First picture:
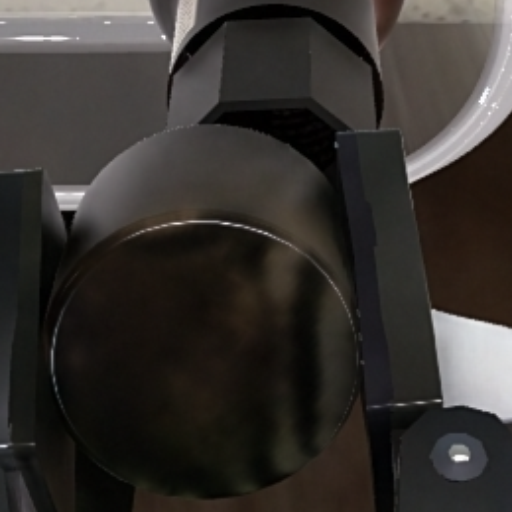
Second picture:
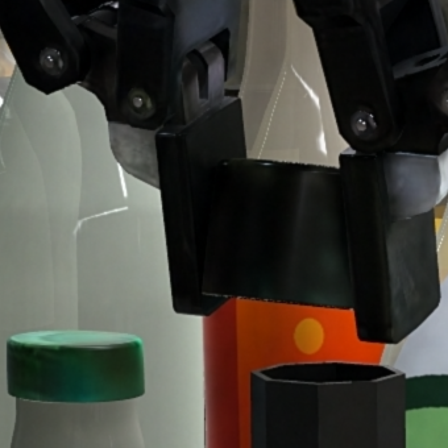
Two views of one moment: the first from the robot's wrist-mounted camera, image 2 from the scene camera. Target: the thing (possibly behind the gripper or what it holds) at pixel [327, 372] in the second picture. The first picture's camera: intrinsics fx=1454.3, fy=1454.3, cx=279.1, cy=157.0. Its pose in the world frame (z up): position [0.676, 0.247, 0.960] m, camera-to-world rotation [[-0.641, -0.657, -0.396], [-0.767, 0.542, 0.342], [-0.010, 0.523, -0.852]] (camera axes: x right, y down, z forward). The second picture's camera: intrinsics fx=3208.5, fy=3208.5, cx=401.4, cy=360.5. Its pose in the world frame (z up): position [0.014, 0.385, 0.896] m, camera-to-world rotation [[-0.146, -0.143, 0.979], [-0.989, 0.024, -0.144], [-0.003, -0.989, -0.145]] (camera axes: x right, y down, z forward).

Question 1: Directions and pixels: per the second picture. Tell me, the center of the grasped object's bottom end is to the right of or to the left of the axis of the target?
left

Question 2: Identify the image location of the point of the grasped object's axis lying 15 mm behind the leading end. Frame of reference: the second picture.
(301, 224)

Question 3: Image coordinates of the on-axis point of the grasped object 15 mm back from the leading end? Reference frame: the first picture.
(207, 318)

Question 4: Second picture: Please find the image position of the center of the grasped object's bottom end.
(292, 304)

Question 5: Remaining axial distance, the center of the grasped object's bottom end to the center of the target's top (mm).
12.5 mm

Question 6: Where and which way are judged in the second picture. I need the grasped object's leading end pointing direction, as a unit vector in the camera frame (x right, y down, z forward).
[-0.11, 0.99, 0.01]

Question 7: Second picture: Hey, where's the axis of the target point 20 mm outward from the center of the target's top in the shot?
(327, 265)

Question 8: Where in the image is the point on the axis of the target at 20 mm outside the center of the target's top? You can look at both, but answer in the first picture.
(270, 289)

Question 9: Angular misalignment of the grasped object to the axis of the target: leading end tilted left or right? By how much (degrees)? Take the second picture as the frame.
7 degrees left

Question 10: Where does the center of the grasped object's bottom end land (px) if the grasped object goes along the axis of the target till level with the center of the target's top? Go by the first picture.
(216, 200)

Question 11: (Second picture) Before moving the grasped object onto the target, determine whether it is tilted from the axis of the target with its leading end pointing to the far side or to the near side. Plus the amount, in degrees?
7 degrees to the near side

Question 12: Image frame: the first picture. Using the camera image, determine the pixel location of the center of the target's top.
(272, 193)

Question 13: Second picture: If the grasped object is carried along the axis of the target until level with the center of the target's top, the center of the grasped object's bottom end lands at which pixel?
(292, 370)

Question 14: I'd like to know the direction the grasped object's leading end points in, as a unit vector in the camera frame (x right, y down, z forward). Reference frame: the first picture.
[-0.02, -0.37, 0.93]

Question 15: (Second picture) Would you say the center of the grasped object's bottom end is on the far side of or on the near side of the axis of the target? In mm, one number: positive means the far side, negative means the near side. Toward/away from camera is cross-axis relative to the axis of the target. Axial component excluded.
2.9

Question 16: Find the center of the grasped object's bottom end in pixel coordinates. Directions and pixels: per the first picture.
(211, 258)
